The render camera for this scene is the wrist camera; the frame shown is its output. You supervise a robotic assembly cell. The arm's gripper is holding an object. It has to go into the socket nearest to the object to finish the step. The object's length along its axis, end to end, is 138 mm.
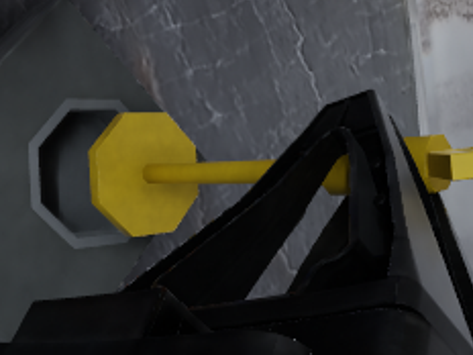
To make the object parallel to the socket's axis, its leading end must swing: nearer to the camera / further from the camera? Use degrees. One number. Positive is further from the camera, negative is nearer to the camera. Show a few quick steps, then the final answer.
If it were straight, the object would be seen about 34° from end-on
It's seen about 35° from end-on
Its tail end leans 35 - 34 = 1° further from the camera, so its leading end points nearer to the camera
Answer: 1
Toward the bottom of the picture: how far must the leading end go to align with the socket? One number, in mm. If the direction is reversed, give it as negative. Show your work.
Leading end at [141, 173], socket at [96, 172]
Gap along the axis ≈ 4.5 mm
Pushed straight in, it lands at [133, 173]
Its miss has a component of 0.3 px toward the bottom of the picture
Scale that way ≈ 3.17 px/mm
Offset = 0.3 / 3.17 = 0.1 mm
Answer: -0.1
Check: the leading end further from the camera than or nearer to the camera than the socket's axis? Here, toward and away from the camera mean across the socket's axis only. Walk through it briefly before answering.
Leading end at [141, 173], socket at [96, 172]
Gap along the axis ≈ 4.5 mm
Pushed straight in, it lands at [133, 173]
Its miss has a component of 36.7 px further from the camera
Scale that way ≈ 2.7 px/mm
Offset = 36.7 / 2.7 = 13.6 mm
Answer: further
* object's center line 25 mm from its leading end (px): [191, 173]
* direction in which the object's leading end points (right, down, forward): [-0.70, 0.19, 0.69]
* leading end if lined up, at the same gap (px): [104, 172]
